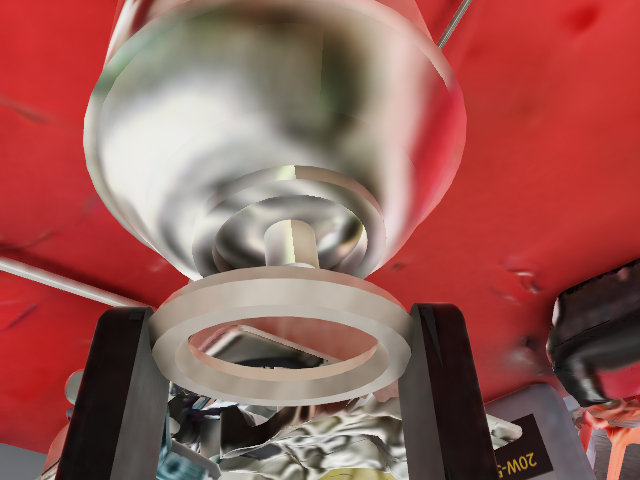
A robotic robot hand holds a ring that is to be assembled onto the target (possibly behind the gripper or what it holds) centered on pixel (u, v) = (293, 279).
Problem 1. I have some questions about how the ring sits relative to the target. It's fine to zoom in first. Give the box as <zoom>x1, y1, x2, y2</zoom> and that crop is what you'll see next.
<zoom>90, 90, 480, 480</zoom>
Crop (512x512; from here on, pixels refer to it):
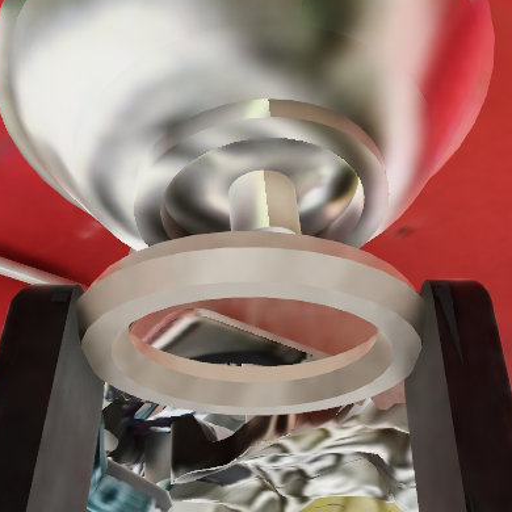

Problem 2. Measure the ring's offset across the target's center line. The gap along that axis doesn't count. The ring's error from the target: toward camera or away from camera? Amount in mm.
Away from camera, 7.9 mm.

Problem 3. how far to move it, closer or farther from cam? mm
closer, 7.9 mm

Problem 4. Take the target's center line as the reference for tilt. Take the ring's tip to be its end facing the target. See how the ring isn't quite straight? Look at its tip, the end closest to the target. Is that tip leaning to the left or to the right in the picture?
Right

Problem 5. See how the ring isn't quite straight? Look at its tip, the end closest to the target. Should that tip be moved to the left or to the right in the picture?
Left

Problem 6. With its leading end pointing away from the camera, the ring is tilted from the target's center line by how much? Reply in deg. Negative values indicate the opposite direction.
-7.3

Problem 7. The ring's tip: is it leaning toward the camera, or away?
toward

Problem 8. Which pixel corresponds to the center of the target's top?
(267, 249)

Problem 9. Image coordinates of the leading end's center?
(254, 315)

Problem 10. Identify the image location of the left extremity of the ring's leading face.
(84, 318)

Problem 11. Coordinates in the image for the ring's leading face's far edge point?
(263, 378)

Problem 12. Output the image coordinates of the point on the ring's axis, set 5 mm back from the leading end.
(253, 355)

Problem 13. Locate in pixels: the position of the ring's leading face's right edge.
(423, 313)

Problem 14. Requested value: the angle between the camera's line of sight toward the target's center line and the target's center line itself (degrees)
52.4 degrees

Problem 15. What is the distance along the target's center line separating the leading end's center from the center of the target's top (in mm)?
3.5 mm

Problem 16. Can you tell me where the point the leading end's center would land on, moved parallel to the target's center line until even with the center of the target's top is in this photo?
(252, 290)
